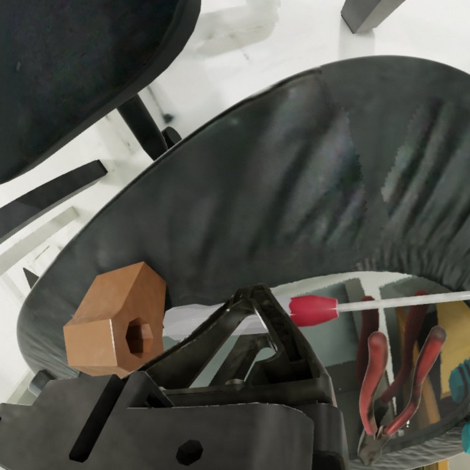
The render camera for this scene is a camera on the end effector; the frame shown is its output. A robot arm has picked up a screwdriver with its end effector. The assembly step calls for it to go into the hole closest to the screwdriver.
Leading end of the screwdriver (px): [170, 323]
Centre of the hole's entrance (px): [140, 337]
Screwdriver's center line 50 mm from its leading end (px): [261, 315]
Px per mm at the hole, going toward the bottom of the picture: 1.8
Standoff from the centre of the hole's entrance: 22.7 mm
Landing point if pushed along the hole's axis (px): [138, 327]
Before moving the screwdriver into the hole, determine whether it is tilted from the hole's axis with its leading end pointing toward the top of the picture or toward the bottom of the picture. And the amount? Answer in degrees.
Up, 1°
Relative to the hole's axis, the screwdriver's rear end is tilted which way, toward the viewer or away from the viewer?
Toward
